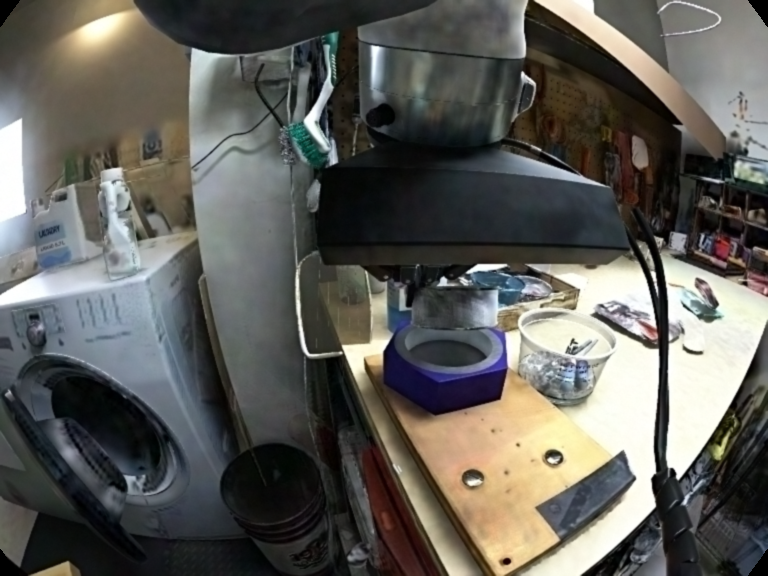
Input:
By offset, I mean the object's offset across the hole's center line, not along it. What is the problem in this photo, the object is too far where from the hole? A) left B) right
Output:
B
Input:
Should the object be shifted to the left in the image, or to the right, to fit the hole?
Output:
It should be shifted to the left.
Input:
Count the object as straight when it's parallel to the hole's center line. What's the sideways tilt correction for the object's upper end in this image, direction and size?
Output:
Right, 4°
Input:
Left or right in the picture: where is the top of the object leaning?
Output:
Left
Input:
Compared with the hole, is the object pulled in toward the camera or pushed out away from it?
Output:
Pushed out
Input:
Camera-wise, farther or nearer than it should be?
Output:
Farther
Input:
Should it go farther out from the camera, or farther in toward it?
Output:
Farther in toward the camera, 4.8 mm.
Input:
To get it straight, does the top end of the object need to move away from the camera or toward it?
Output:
Toward
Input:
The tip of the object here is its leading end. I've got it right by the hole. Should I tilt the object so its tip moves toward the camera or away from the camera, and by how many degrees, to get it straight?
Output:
Tip away from the camera, 18°
